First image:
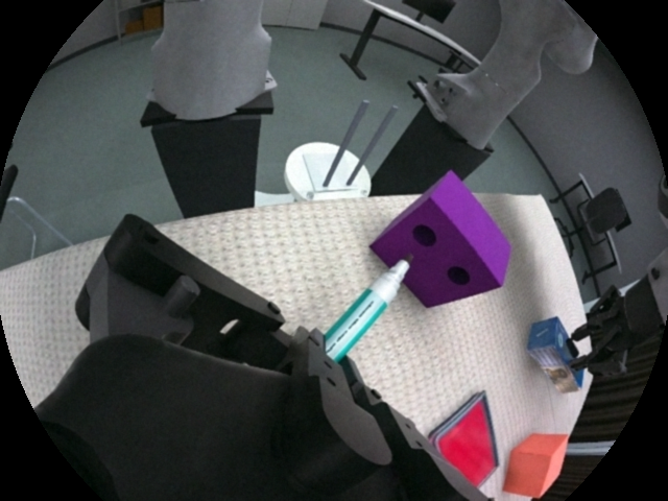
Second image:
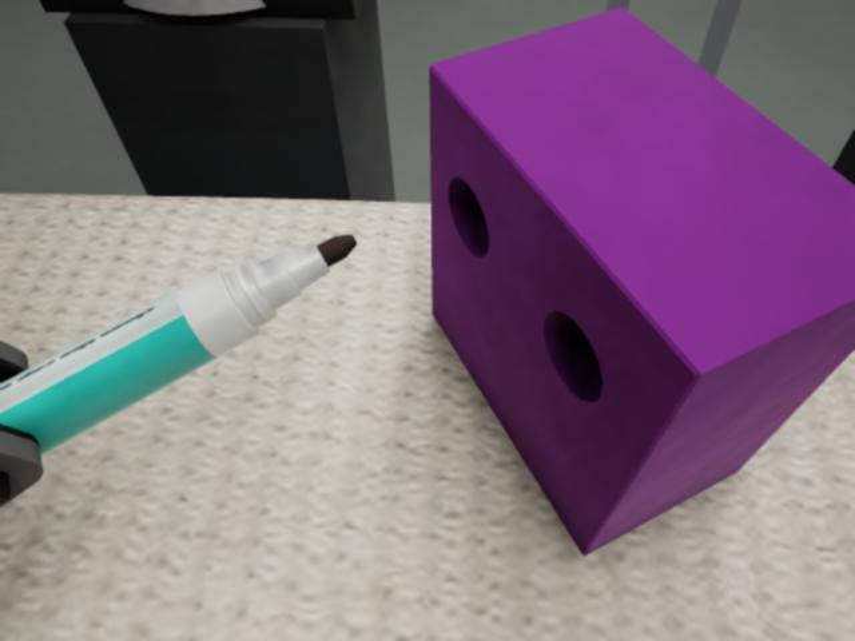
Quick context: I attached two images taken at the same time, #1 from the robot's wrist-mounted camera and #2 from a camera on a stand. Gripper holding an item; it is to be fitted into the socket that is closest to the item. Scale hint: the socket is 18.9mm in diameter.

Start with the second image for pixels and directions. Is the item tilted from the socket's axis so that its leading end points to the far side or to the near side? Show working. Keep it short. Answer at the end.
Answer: If it were straight, the item would be seen about 79° from end-on
It's seen about 87° from end-on
Its back end leans 87 - 79 = 8° to the far side, so its leading end points to the near side
Answer: Near side
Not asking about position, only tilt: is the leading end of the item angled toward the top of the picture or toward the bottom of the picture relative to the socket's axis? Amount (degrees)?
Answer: Up, 8°
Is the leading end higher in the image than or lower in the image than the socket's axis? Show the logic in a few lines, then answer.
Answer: Leading end at [355, 238], socket at [467, 218]
Gap along the axis ≈ 26.2 mm
Pushed straight in, it lands at [466, 198]
Its miss has a component of 18.9 px toward the top of the picture
Scale that way ≈ 4.57 px/mm
Offset = 18.9 / 4.57 = 4.1 mm
Answer: Higher
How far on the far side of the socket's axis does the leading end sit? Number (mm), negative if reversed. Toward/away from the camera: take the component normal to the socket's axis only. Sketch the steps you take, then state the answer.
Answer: The second image: leading end at [355, 238], socket at [467, 218]
The first image: leading end at [411, 255], socket at [424, 236]
Let g be the gap along the axis, d the offset away from the second image's camera, and s the offset downward in the second image
s ≈ -4.1 mm
In the second image it looks 23.4 mm out along the axis: 0.93 g + 0.36 d + 0.01 s = 23.4
In the first image it looks 0.3 mm across the axis (right is positive): -0.85 d + 0.52 s = 0.3
Solving: g = 26.3 mm, d = -2.9 mm
Answer: -2.9
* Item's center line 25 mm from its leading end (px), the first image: [388, 284]
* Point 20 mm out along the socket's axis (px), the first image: [412, 253]
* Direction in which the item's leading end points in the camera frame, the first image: [0.68, -0.67, 0.30]
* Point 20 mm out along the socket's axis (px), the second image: [386, 248]
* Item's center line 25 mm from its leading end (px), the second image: [247, 297]
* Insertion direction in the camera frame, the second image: [0.90, -0.37, 0.25]
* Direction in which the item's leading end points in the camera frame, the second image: [0.87, -0.49, 0.09]
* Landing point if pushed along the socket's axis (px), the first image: [427, 232]
